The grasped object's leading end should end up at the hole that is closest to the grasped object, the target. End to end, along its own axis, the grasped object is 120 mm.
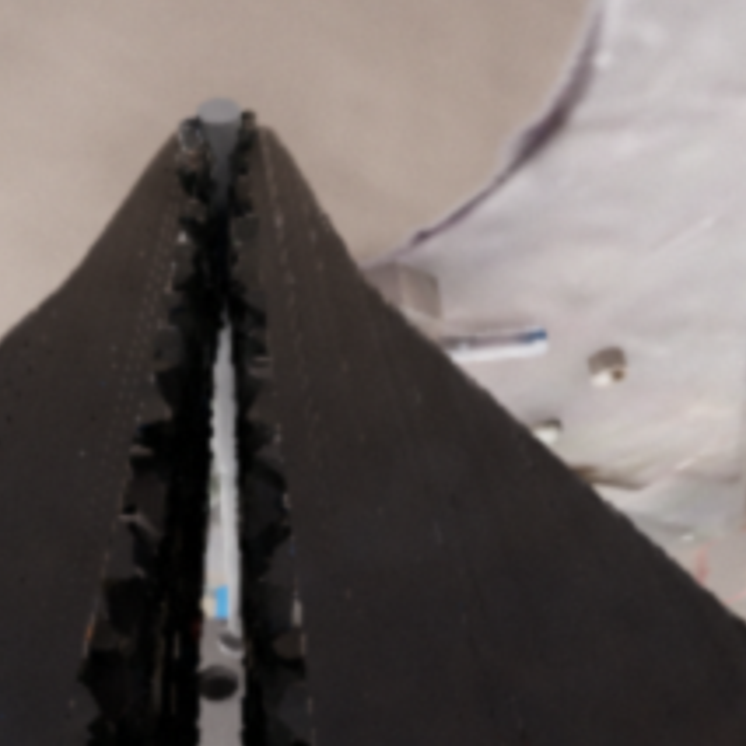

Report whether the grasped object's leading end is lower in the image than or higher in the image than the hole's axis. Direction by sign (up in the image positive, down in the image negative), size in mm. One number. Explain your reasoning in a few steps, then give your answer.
Leading end at (241, 641), hole at (216, 683)
Gap along the axis ≈ 23.4 mm
Pushed straight in, it lands at (244, 670)
Its miss has a component of 11.8 px up in the image
Scale that way ≈ 4.45 px/mm
Offset = 11.8 / 4.45 = 2.7 mm
So: 2.7

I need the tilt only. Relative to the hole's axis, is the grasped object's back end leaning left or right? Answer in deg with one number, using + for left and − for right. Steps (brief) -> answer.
Leading end at (241, 641)
50 mm back along its center line: (231, 511)
If it were straight, that would be at (230, 547)
The difference has a component of 1.4 px right
At about 7.33 px/mm, that's 1.4 / 7.33 = 0.2 mm
Its back end leans asin(0.2 / 50) = 0° that way
So: 0

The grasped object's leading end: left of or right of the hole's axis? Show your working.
Leading end at (241, 641), hole at (216, 683)
Gap along the axis ≈ 23.4 mm
Pushed straight in, it lands at (244, 670)
Its miss has a component of 27.6 px right
Scale that way ≈ 5.11 px/mm
Offset = 27.6 / 5.11 = 5.4 mm
So: right

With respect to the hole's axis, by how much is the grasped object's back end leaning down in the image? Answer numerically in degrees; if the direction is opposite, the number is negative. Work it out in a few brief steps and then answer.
Leading end at (241, 641)
50 mm back along its center line: (231, 511)
If it were straight, that would be at (230, 547)
The difference has a component of 36.8 px up in the image
At about 6.32 px/mm, that's 36.8 / 6.32 = 5.8 mm
Its back end leans asin(5.8 / 50) = 7° that way, so its leading end points down in the image
So: -7
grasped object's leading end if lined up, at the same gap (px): (210, 655)
